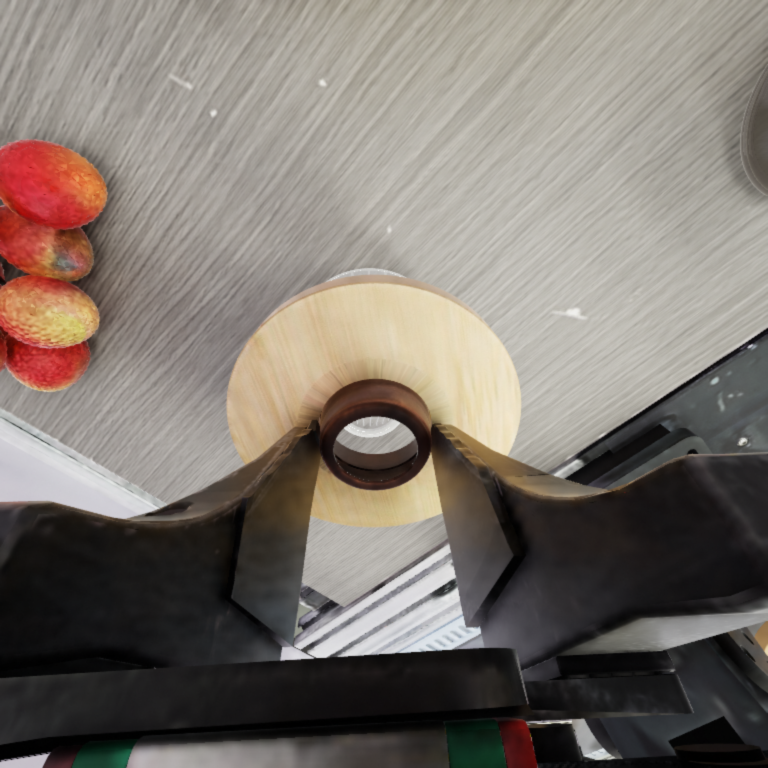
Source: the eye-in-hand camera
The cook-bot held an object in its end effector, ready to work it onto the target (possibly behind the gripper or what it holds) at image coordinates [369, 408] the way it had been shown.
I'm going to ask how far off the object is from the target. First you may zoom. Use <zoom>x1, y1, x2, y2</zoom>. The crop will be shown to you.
<zoom>210, 170, 600, 560</zoom>
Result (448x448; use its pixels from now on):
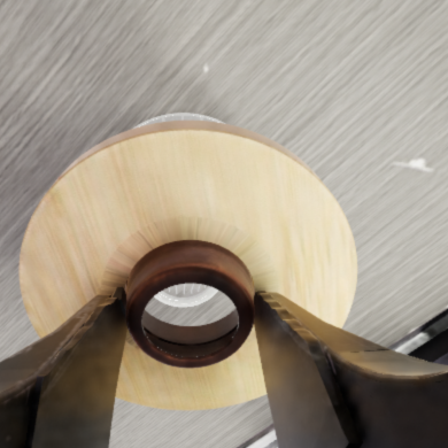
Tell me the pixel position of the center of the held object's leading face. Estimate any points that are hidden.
[190, 278]
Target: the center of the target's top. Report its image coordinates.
[183, 273]
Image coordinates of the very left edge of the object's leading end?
[32, 278]
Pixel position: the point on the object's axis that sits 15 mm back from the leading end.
[190, 301]
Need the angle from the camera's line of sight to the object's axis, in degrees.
33.3
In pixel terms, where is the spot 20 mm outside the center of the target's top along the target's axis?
[182, 302]
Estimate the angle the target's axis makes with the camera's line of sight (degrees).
30.5
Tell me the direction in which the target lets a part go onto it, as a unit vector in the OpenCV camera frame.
[-0.03, -0.45, 0.89]
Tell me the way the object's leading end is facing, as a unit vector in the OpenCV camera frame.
[-0.03, -0.48, 0.88]
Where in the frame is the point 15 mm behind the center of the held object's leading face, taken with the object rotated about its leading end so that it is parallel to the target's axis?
[190, 300]
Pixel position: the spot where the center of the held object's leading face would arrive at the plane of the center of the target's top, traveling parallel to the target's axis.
[189, 273]
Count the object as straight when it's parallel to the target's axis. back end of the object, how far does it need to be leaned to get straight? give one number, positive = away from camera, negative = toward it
-2.2°
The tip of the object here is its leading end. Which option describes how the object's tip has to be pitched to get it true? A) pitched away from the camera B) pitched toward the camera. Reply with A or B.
A
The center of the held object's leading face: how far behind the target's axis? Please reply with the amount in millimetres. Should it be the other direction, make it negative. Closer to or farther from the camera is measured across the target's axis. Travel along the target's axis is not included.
-0.1
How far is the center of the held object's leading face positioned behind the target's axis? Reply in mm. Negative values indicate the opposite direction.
-0.1
